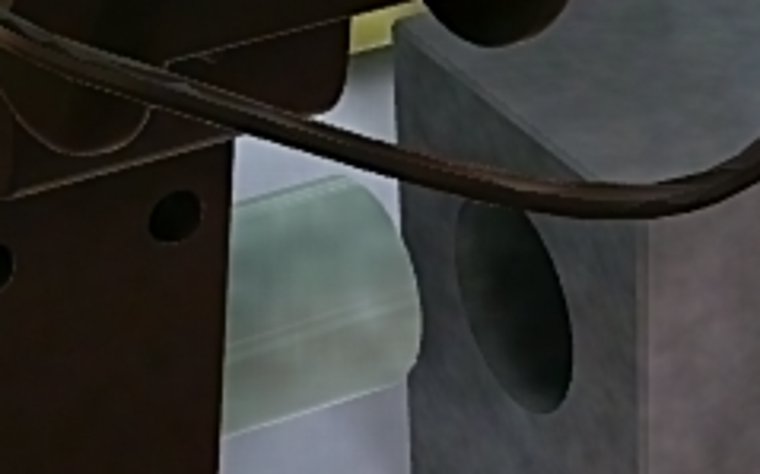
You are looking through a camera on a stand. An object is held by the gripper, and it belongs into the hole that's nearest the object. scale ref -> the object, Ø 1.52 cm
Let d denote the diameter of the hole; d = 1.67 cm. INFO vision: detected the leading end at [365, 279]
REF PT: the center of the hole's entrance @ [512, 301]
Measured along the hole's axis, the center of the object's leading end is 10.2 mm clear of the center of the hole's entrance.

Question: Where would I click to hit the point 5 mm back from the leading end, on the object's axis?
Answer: [303, 298]

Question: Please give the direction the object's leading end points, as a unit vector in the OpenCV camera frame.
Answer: [0.83, -0.29, 0.48]

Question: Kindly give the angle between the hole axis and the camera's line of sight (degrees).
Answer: 65 deg

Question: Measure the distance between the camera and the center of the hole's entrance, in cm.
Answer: 26.7 cm

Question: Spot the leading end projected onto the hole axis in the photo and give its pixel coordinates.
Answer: [385, 340]

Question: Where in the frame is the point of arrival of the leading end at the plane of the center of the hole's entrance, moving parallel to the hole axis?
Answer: [493, 241]

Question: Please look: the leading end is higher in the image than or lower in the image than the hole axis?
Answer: Higher

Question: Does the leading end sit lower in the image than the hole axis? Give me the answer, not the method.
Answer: No

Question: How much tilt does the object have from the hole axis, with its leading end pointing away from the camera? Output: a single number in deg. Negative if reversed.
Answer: 4

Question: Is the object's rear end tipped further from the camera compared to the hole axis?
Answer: No
